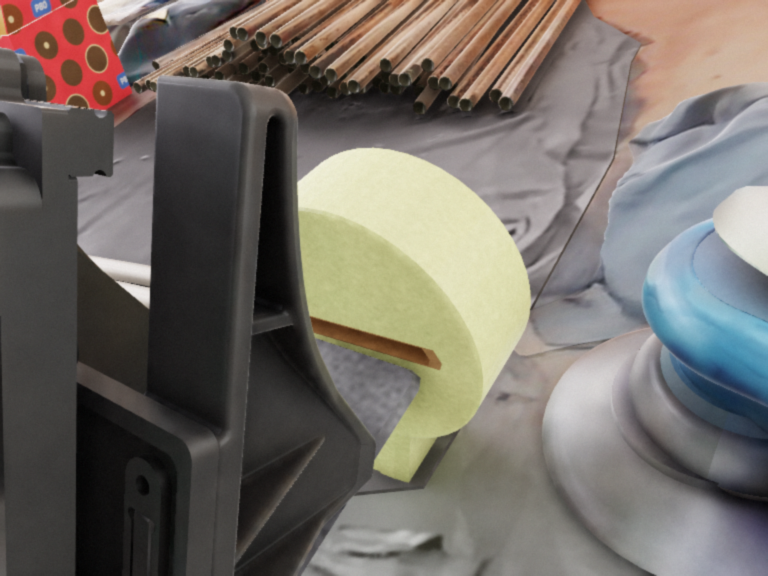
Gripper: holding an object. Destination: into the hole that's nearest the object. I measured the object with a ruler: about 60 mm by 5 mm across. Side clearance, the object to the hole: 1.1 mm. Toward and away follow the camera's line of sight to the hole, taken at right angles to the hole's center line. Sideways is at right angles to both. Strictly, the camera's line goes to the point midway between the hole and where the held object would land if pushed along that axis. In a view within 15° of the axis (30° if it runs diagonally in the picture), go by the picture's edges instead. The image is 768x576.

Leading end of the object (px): (350, 349)
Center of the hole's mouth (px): (347, 334)
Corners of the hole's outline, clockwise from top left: (274, 306), (427, 350), (431, 366), (280, 321)
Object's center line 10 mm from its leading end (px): (334, 371)
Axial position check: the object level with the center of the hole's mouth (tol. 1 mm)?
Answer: Yes
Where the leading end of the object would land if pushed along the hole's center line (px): (351, 348)
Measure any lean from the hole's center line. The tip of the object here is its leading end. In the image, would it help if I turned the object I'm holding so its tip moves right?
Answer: Yes
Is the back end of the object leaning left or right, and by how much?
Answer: Right, 3°
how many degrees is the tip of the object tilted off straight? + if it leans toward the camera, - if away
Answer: +5°
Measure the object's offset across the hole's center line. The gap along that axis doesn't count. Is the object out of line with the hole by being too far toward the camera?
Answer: No
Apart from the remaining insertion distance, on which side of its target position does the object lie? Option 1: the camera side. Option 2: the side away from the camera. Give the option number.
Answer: 2
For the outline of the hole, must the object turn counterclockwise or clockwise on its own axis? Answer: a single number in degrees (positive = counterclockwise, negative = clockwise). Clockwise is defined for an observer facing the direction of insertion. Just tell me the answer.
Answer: 1
